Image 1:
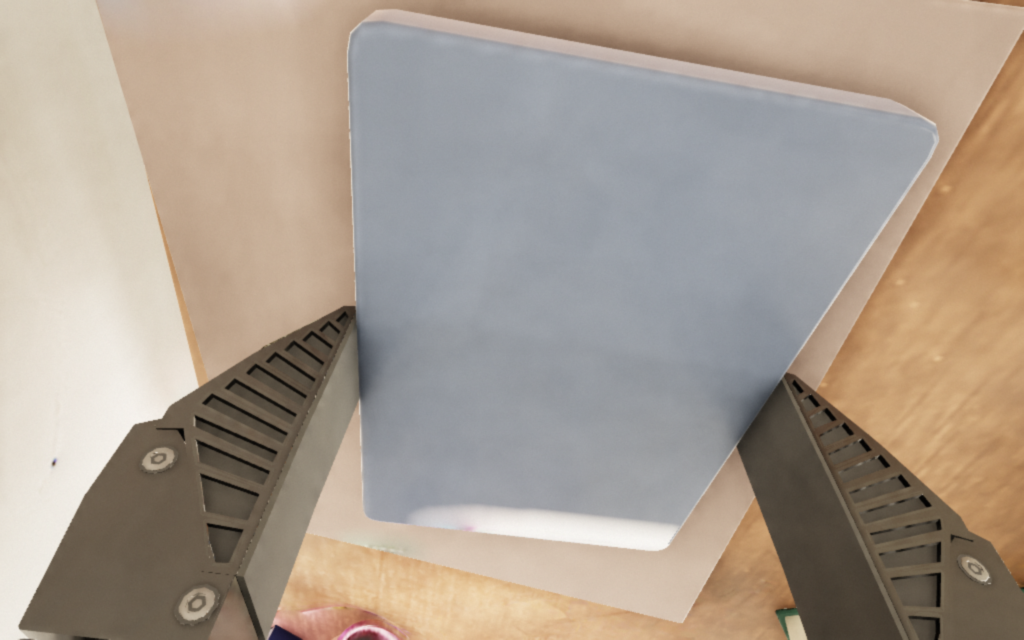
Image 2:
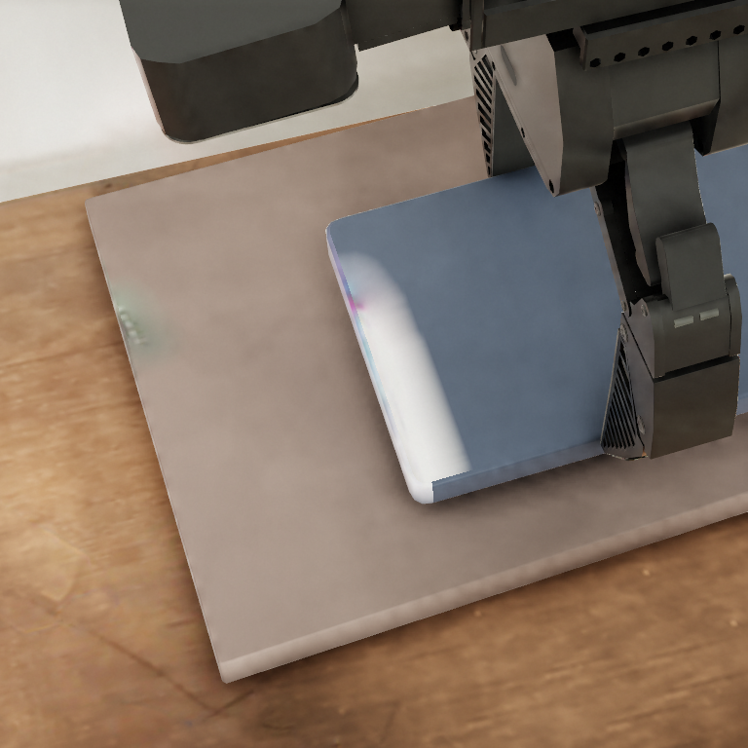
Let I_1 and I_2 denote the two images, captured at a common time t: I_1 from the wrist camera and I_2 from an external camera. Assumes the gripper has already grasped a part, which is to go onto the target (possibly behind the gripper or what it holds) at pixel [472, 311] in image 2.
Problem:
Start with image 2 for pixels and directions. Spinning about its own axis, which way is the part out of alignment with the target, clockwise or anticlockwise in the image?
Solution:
It's out clockwise.
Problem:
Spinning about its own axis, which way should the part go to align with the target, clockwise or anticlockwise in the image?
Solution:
It should go anticlockwise.
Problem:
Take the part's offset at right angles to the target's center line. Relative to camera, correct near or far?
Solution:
Far
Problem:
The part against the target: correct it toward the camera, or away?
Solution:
away
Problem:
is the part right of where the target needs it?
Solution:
yes
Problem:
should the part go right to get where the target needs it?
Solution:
no
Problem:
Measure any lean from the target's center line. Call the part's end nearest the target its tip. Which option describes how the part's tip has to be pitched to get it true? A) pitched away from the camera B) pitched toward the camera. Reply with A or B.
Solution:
B
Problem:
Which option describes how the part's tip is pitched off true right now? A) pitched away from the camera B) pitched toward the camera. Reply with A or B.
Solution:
A
